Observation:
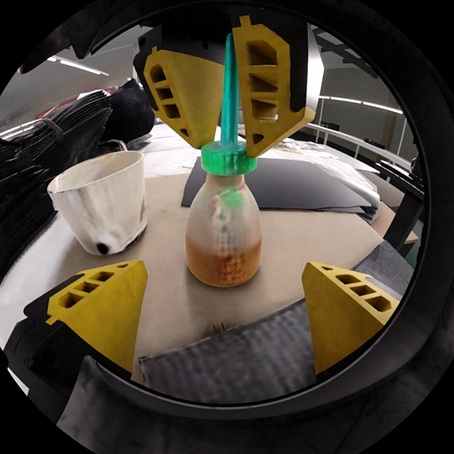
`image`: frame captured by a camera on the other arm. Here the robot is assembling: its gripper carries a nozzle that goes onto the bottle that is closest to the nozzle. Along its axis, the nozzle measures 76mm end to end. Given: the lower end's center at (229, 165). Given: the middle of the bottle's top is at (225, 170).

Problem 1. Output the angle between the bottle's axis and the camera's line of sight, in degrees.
70°

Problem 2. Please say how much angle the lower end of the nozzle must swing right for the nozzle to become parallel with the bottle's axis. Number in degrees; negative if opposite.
-3

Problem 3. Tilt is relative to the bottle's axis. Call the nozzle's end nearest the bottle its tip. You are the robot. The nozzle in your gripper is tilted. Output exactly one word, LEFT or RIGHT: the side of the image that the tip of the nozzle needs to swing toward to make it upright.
LEFT

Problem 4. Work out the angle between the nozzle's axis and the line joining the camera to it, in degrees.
69°

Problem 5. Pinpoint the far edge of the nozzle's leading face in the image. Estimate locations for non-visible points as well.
(229, 157)

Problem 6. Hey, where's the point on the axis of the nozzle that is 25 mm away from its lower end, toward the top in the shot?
(228, 123)

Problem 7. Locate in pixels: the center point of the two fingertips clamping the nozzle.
(228, 151)

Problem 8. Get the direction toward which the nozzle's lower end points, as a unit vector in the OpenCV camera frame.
[0.02, 0.76, 0.65]

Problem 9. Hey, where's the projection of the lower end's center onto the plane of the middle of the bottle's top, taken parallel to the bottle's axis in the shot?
(228, 178)

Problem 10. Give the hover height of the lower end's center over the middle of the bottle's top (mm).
8.6 mm

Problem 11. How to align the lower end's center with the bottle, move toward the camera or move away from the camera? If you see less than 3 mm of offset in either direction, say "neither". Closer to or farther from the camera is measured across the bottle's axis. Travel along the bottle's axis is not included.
Away

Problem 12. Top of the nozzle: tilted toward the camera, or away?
Toward

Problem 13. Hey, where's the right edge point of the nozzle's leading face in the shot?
(256, 165)
